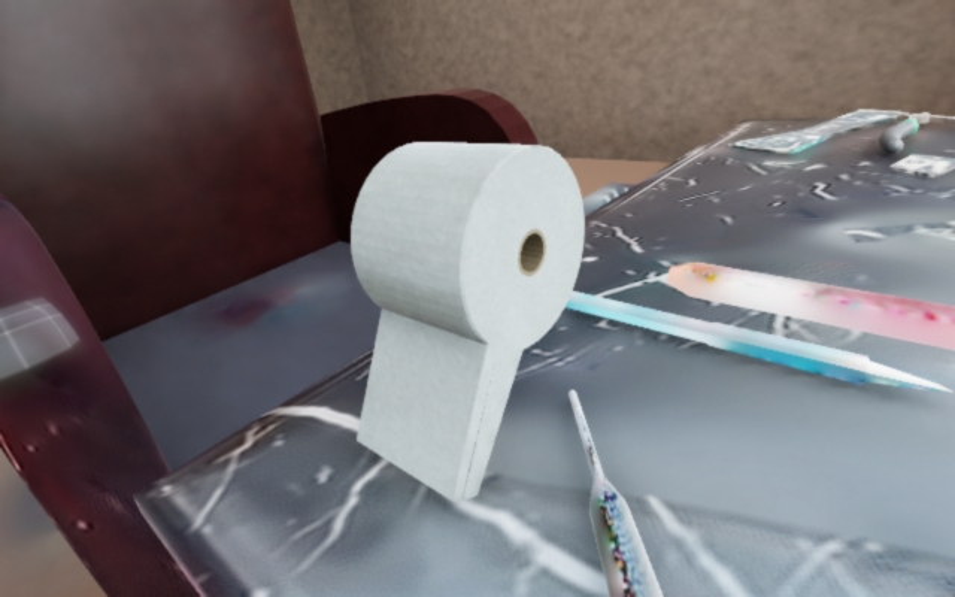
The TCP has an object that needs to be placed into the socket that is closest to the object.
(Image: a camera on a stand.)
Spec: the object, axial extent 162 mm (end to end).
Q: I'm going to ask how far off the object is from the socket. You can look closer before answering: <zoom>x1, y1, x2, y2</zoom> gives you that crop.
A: <zoom>500, 30, 890, 420</zoom>
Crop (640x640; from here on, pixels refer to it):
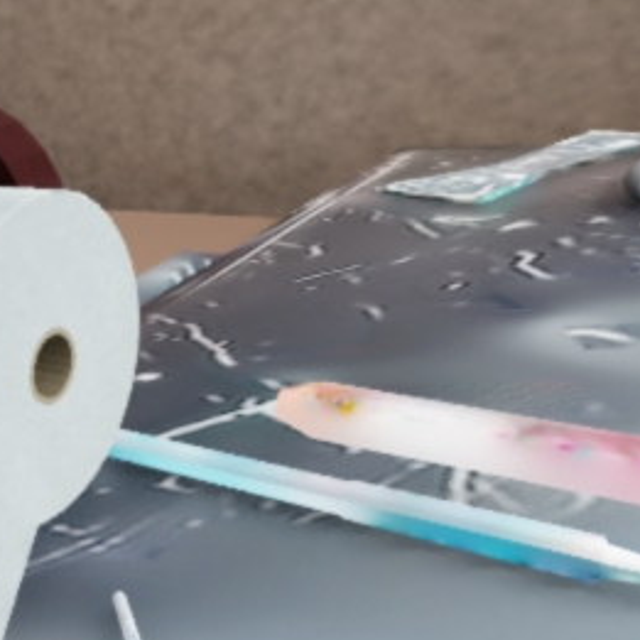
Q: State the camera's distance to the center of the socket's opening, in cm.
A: 13.1 cm
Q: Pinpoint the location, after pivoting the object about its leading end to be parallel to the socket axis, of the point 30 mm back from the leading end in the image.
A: (552, 452)
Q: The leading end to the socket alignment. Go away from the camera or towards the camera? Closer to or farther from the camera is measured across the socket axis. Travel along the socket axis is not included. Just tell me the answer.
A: Towards
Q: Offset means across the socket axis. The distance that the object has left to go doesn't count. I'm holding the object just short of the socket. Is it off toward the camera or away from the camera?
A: It's off away from the camera.
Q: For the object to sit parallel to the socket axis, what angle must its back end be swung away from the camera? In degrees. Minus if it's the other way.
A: 1
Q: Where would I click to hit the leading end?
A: (281, 403)
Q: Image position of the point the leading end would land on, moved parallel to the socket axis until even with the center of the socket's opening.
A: (67, 363)
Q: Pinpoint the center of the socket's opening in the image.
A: (53, 367)
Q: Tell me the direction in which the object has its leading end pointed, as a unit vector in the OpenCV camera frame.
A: [-0.74, -0.21, 0.64]
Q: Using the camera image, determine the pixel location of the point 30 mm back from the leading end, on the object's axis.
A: (551, 453)
